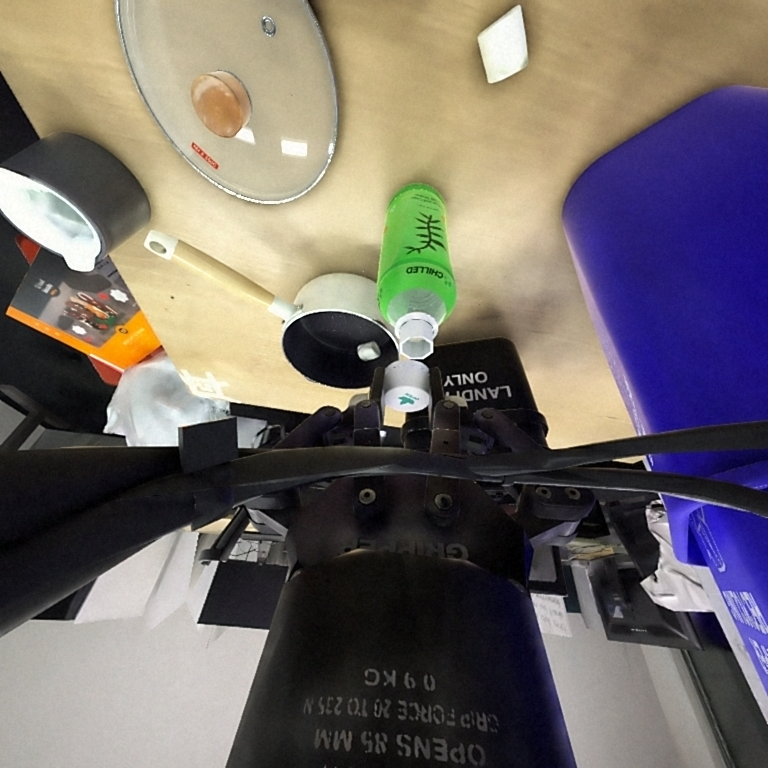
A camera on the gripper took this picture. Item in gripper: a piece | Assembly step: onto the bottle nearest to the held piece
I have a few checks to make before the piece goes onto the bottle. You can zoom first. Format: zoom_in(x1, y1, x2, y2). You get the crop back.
zoom_in(340, 320, 450, 430)
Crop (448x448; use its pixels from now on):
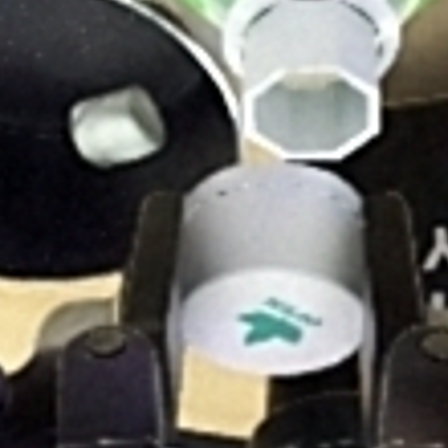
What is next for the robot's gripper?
Move the piece 6.0 mm to the right and 1.7 mm further from the camera. Then push it straight on.
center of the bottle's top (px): (310, 114)
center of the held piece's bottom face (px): (273, 220)
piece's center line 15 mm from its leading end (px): (272, 296)
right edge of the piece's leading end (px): (367, 219)
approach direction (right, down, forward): [0.06, -0.81, 0.59]
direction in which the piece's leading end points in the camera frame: [0.05, -0.81, 0.58]
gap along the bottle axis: 24.7 mm
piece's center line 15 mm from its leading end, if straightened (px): (272, 296)
